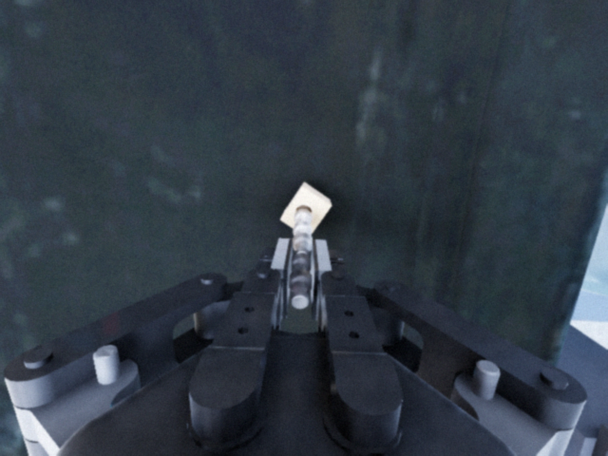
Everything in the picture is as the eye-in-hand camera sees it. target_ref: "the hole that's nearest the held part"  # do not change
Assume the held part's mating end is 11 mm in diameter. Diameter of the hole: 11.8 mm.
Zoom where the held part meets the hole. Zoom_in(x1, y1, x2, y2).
zoom_in(240, 170, 340, 270)
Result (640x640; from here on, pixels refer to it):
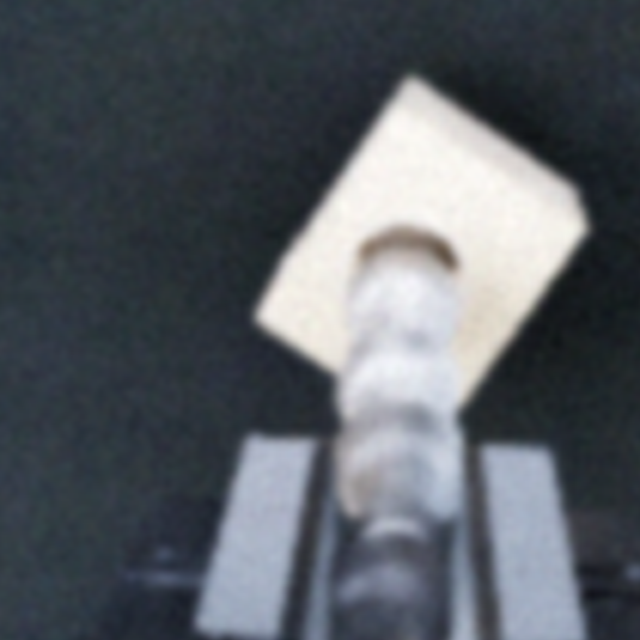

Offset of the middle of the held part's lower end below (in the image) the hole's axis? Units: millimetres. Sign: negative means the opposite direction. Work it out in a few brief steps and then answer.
Leading end at [403, 298], hole at [405, 283]
Gap along the axis ≈ 4.6 mm
Pushed straight in, it lands at [404, 289]
Its miss has a component of 5.3 px toward the bottom of the picture
Scale that way ≈ 9.89 px/mm
Offset = 5.3 / 9.89 = 0.5 mm
Final answer: +0.5

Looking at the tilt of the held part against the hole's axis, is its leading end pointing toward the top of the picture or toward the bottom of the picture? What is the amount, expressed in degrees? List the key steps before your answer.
Leading end at [403, 298]
50 mm back along its center line: [390, 592]
If it were straight, that would be at [382, 434]
The difference has a component of 165.0 px toward the bottom of the picture
At about 12.81 px/mm, that's 165.0 / 12.81 = 12.9 mm
Its rear end leans asin(12.9 / 50) = 15° that way, so its leading end points toward the top of the picture
Final answer: Up, 15 deg

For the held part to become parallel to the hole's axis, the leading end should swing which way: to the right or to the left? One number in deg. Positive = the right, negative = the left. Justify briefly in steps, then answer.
Leading end at [403, 298]
50 mm back along its center line: [390, 592]
If it were straight, that would be at [382, 434]
The difference has a component of 7.3 px to the right
At about 13.39 px/mm, that's 7.3 / 13.39 = 0.5 mm
Its rear end leans asin(0.5 / 50) = 1° that way, so its leading end points to the left
Final answer: +1

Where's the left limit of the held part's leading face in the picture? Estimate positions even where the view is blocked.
[346, 298]

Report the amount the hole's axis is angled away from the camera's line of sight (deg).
11 deg

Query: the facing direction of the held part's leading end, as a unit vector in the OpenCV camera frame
[0.02, -0.48, 0.88]
